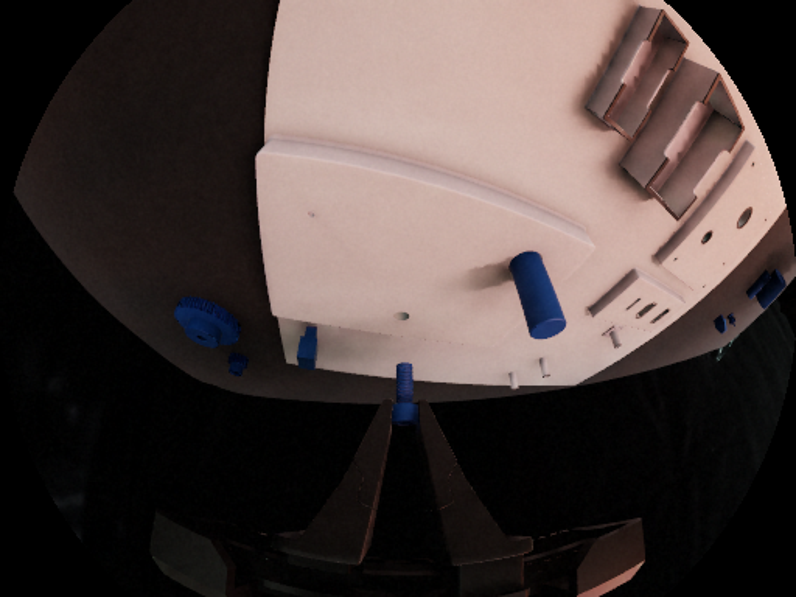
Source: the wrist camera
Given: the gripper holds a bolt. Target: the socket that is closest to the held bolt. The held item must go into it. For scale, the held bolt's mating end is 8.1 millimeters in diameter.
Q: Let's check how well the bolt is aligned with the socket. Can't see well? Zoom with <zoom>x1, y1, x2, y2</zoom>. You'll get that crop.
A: <zoom>320, 260, 490, 430</zoom>
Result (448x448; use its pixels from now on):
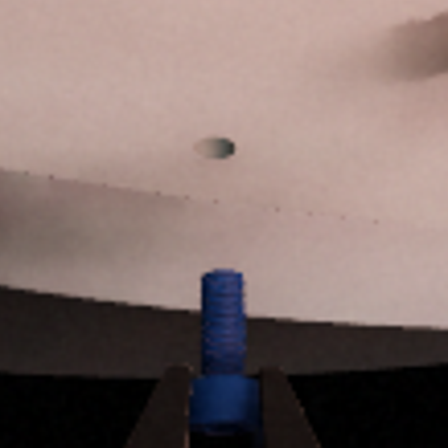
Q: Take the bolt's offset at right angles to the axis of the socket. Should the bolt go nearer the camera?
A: No
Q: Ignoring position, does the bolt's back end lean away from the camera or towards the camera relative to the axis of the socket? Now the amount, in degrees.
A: Towards, 0.2°
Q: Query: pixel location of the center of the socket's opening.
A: (214, 149)
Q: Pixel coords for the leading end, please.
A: (222, 278)
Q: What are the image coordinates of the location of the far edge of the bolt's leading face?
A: (222, 286)
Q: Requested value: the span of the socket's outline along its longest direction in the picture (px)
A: 42 px
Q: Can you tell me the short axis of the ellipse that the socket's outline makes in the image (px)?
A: 22 px
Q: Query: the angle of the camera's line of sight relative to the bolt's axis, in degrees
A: 67.2°
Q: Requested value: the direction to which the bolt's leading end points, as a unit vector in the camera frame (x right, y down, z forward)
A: [0.01, -0.80, 0.60]
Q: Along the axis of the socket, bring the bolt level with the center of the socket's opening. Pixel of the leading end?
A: (221, 134)
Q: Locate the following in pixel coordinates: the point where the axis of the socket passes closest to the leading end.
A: (214, 289)
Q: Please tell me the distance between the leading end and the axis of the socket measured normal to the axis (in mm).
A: 6 mm
